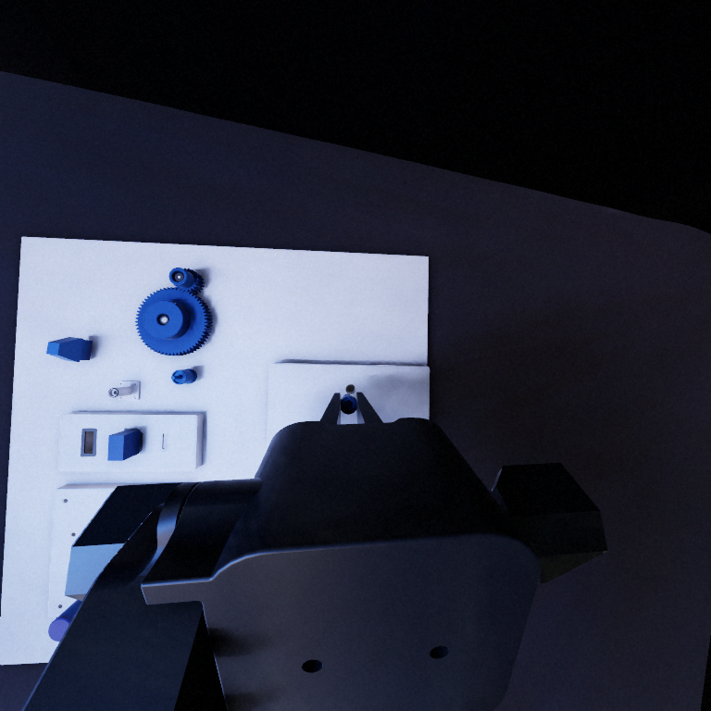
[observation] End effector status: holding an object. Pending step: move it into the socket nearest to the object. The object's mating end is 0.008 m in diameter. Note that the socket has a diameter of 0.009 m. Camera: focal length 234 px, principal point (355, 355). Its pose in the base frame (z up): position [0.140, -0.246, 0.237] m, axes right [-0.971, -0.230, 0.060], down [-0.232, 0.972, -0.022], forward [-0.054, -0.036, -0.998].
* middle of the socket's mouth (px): (350, 389)
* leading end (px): (347, 398)
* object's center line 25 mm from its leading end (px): (348, 404)
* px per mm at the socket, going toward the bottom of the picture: 1.1
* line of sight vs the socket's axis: 7°
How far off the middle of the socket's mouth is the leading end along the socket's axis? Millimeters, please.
Can't tell exactly from nearly end-on: roughly 10 to 33 mm. A side view would settle it.
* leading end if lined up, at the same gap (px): (351, 393)
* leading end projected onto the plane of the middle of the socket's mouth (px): (346, 394)
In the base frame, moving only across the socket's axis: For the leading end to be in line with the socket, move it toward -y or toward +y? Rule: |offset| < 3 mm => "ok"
-y
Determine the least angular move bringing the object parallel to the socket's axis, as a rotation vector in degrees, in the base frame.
[0, 1, 0]
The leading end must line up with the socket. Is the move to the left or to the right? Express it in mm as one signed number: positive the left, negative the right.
-3.7
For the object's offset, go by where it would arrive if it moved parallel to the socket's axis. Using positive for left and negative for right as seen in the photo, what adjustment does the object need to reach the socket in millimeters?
-3.7 mm
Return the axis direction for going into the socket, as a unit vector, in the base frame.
[0.00, 0.00, -1.00]
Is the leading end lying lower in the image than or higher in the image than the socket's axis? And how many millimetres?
lower, 4.5 mm
